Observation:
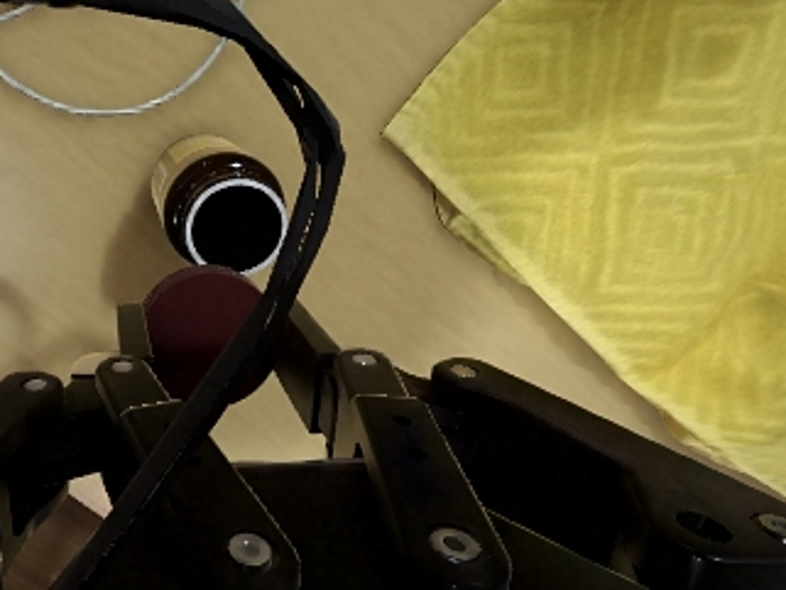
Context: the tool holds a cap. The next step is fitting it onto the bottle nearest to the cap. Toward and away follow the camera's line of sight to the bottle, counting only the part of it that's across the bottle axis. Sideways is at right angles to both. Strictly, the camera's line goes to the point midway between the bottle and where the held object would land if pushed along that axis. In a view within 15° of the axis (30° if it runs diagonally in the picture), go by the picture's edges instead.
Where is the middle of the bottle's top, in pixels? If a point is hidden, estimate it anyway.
x=236, y=230
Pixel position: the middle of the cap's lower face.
x=204, y=331
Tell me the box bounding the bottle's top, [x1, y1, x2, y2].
[185, 179, 287, 277]
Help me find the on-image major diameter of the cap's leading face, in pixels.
138 px
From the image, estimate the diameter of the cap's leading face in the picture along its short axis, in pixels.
129 px
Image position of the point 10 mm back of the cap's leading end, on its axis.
x=210, y=343
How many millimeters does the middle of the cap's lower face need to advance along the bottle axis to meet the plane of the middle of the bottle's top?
34.4 mm
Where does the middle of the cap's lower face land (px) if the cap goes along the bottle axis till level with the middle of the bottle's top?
x=188, y=288
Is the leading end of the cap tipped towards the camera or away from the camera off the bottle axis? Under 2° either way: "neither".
away
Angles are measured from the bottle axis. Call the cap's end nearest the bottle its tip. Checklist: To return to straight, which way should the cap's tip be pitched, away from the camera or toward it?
The tip should be pitched 5.6° toward the camera.
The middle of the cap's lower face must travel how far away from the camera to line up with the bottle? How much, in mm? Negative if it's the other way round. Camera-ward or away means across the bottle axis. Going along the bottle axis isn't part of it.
-11.2
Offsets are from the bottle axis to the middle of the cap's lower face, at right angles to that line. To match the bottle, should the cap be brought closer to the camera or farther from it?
Closer
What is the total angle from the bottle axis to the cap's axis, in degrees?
6.9°
